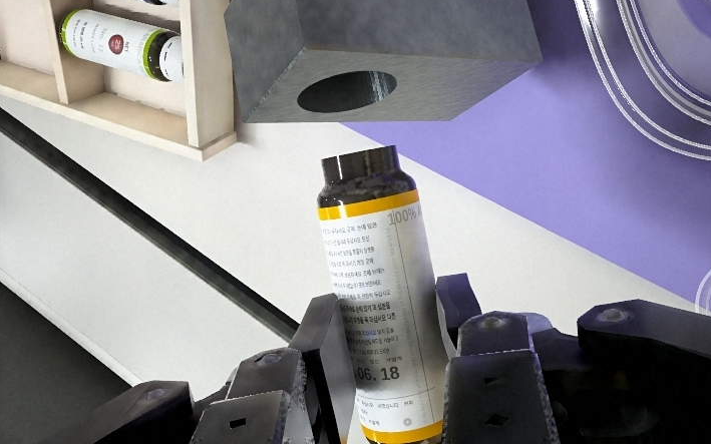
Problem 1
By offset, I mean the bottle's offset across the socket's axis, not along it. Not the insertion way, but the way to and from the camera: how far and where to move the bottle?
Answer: 13.1 mm farther from the camera
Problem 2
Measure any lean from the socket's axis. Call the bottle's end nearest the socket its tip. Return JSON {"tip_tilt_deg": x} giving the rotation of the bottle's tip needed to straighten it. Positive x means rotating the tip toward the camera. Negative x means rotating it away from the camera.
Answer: {"tip_tilt_deg": -15}
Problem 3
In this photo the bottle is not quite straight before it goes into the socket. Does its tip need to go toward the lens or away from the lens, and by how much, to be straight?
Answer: Away from the lens, 15°
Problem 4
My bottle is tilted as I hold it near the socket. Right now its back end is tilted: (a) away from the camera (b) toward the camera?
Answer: a
